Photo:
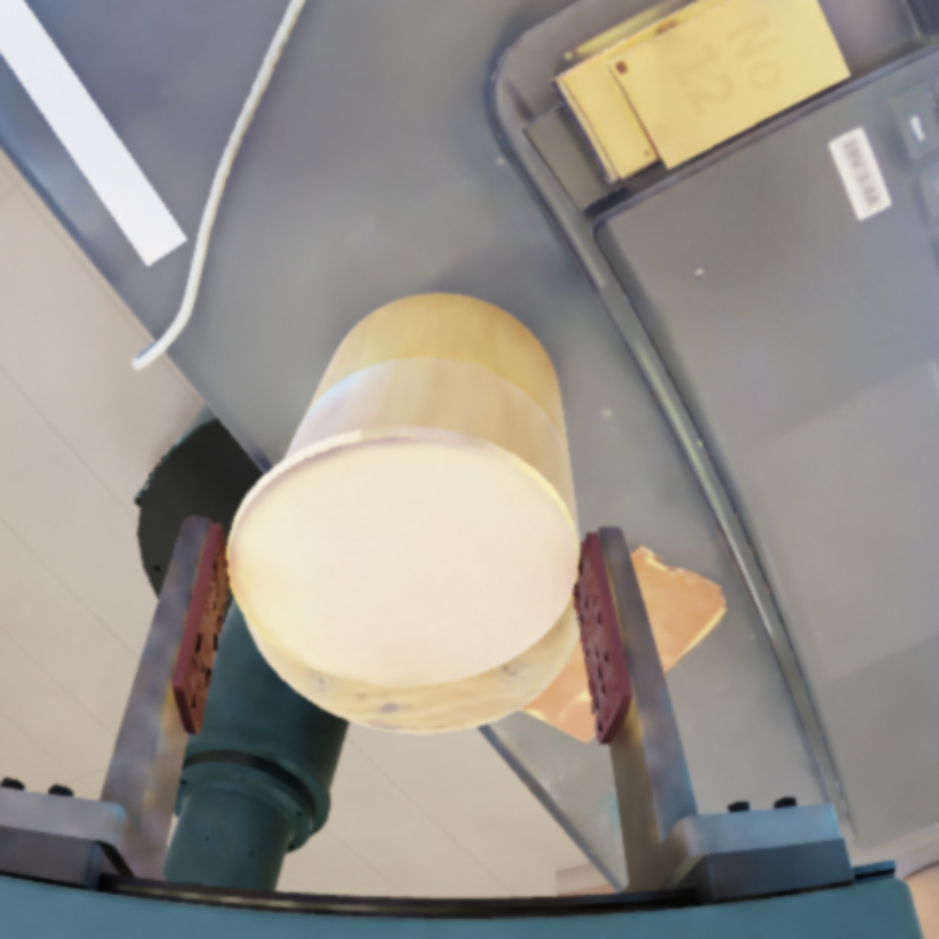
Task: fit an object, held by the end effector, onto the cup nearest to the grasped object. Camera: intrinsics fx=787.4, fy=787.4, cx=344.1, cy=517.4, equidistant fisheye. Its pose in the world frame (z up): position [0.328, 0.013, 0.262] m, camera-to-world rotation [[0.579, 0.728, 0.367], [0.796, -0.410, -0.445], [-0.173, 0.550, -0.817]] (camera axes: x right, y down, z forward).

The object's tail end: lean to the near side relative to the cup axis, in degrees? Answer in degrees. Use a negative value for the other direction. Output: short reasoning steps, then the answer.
If it were straight, the object would be seen about 38° from end-on
It's seen about 45° from end-on
Its tail end leans 45 - 38 = 7° to the far side, so its leading end points to the near side
So: -7
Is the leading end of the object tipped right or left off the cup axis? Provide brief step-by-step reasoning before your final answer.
Leading end at (402, 570)
10 mm back along its center line: (402, 606)
If it were straight, that would be at (397, 601)
The difference has a component of 6.5 px right
At about 5.06 px/mm, that's 6.5 / 5.06 = 1.3 mm
Its tail end leans asin(1.3 / 10) = 7° that way, so its leading end points left
So: Left
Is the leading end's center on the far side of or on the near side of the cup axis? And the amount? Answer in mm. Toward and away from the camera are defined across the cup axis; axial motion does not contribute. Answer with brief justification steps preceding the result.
Leading end at (402, 570), cup at (404, 632)
Gap along the axis ≈ 8.8 mm
Pushed straight on, it lands at (407, 545)
Its miss has a component of 85.4 px to the near side
Scale that way ≈ 3.43 px/mm
Offset = 85.4 / 3.43 = 24.9 mm
So: 24.9 mm to the near side
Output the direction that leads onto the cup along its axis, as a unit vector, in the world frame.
[0.00, 0.00, -1.00]
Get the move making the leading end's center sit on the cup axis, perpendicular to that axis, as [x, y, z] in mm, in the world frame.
[20.6, -14.3, 0.0]
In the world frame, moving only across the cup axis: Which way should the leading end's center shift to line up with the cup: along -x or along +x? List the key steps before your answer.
Move right ≈ 2.9 mm, along [0.66, 0.75, 0.00]
Move to the far side ≈ 24.9 mm, along [0.75, -0.66, 0.00]
x: 2.9 × 0.66 + 24.9 × 0.75 = 20.6 mm
So: +x
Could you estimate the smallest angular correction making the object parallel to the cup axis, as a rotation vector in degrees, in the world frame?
[1, -10, 0]
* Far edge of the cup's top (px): (385, 732)
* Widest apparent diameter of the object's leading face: 347 px
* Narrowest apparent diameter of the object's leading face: 252 px
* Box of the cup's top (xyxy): [253, 500, 561, 734]
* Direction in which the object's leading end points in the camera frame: [0.05, -0.65, 0.75]
